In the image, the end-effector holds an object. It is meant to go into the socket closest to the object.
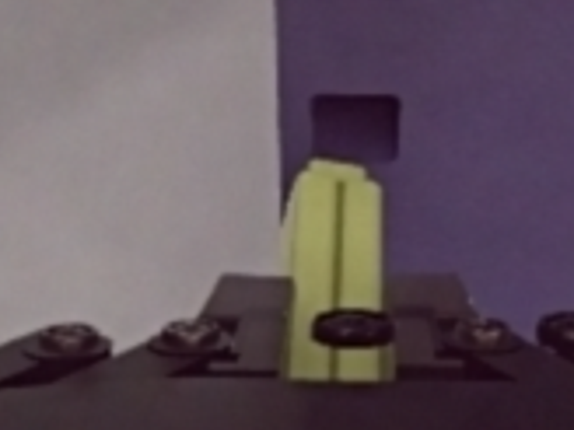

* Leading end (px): [330, 186]
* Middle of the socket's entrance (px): [354, 129]
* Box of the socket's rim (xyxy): [309, 93, 401, 163]
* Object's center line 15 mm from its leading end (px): [325, 285]
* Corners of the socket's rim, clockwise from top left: [309, 93], [401, 94], [397, 163], [309, 162]
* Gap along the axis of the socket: 12.7 mm
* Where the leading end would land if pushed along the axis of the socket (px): [333, 109]
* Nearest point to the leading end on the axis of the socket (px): [352, 205]

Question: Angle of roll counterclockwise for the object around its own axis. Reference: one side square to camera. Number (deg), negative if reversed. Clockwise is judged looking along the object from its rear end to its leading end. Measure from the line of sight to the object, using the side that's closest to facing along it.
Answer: -11

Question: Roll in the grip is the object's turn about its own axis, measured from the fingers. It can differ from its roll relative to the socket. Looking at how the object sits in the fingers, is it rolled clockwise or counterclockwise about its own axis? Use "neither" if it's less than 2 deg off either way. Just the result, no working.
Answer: Clockwise

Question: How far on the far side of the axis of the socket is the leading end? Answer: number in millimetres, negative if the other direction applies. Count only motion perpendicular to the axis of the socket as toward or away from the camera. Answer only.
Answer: -3.7

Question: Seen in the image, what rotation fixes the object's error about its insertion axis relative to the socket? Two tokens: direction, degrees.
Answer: anticlockwise 13

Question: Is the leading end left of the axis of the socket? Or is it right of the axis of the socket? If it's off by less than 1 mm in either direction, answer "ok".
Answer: Left

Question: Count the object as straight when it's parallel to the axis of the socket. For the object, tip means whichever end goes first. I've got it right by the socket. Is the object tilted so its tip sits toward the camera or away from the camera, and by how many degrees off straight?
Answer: Tip away from the camera, 3°

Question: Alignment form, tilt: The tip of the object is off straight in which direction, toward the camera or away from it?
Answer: The tip is off straight by 3° away from the camera.
